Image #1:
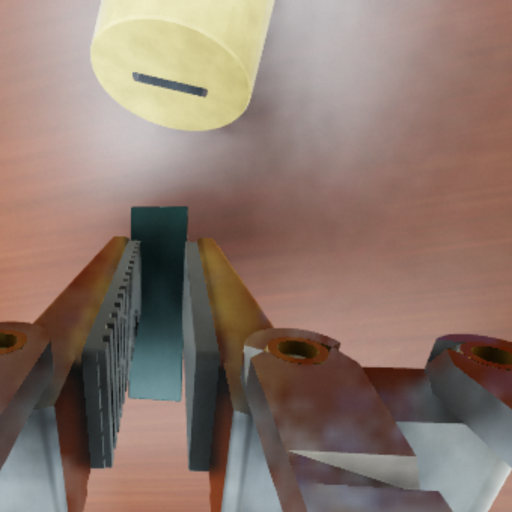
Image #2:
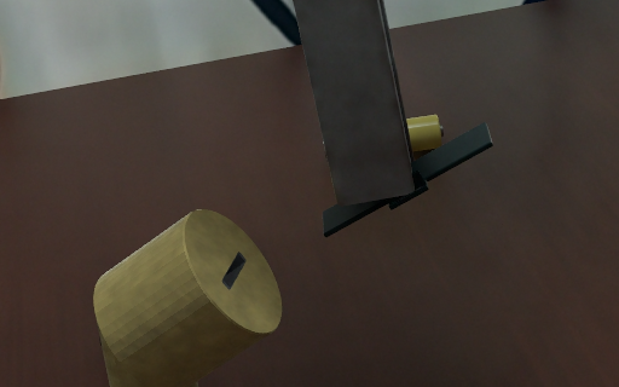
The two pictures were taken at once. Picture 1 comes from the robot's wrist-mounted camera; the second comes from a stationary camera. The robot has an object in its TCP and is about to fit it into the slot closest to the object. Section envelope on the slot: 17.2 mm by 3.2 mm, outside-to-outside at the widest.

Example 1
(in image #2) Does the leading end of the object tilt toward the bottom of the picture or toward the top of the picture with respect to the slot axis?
Up
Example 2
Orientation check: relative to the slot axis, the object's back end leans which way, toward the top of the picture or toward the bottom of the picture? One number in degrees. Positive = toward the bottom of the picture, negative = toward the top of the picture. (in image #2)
5
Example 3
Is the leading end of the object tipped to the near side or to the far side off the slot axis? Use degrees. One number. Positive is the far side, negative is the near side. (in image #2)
-14
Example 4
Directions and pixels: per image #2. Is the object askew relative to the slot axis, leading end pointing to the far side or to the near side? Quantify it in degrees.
Near side, 14°
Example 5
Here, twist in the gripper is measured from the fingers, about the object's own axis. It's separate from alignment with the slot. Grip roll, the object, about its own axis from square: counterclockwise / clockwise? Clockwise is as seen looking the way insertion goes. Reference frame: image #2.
Counterclockwise
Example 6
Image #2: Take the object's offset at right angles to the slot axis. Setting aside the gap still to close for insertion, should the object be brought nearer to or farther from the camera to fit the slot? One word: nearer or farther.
nearer
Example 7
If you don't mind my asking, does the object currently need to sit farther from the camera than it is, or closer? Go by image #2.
closer
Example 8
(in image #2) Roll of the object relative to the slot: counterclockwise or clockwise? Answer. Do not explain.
Counterclockwise
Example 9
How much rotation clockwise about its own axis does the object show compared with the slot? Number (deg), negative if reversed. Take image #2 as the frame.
-7
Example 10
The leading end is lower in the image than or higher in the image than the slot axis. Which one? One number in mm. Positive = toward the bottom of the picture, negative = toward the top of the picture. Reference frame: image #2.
3.6
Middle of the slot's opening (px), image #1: [169, 84]
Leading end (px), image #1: [159, 206]
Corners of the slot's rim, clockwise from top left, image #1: [137, 73], [203, 88], [202, 96], [137, 81]
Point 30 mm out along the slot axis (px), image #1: [142, 200]
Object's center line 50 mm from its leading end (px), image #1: [155, 387]
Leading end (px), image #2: [323, 225]
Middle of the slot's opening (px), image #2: [234, 270]
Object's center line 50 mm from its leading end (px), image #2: [478, 139]
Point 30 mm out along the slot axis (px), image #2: [312, 217]
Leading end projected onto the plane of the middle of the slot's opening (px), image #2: [248, 276]
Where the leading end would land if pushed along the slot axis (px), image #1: [185, 99]
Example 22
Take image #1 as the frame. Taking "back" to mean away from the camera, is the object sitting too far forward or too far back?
too far back
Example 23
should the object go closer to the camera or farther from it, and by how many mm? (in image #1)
closer to the camera, 4.1 mm
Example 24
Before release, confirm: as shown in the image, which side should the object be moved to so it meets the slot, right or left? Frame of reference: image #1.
Left
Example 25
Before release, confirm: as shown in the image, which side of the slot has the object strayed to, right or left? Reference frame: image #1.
Right
